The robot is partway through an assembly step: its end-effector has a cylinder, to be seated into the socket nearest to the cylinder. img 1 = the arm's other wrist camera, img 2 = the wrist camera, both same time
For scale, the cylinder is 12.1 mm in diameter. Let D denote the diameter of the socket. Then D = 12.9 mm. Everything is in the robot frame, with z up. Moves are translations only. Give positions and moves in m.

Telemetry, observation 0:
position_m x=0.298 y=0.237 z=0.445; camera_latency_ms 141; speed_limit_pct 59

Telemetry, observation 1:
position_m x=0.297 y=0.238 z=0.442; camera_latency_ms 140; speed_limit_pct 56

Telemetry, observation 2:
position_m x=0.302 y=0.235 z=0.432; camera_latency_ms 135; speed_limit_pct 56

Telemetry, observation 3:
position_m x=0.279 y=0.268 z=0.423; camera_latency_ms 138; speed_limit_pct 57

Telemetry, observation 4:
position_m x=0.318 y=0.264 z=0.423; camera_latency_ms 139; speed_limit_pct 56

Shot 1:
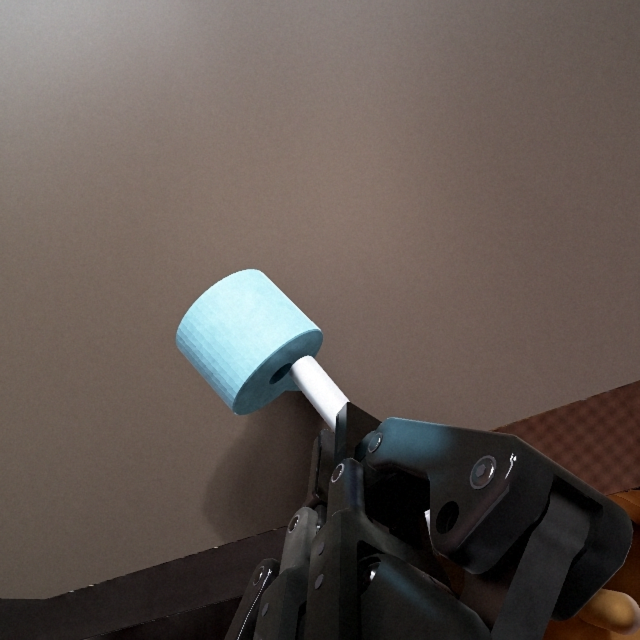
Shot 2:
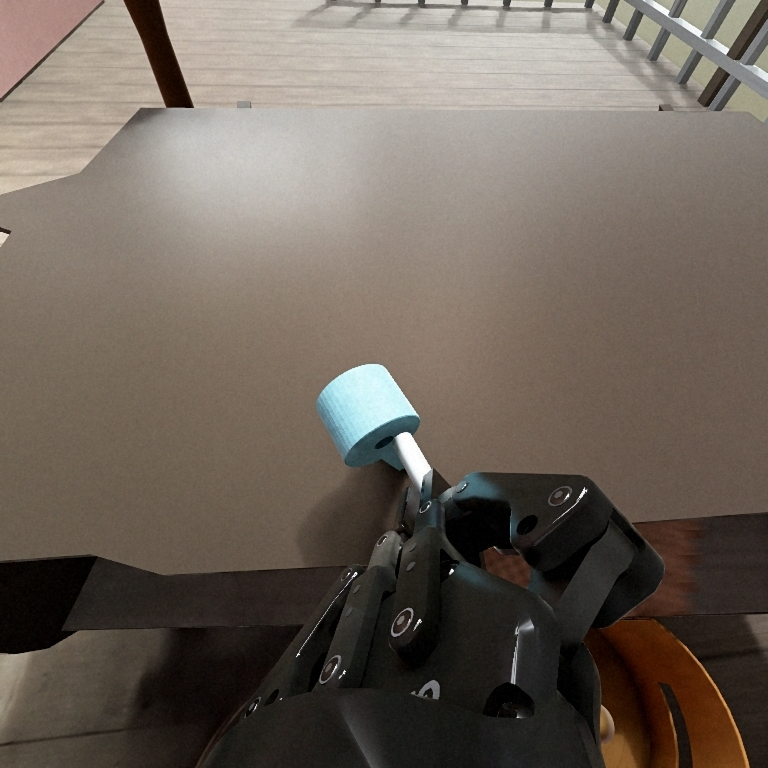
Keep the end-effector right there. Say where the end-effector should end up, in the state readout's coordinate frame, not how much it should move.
x=0.318 y=0.264 z=0.423
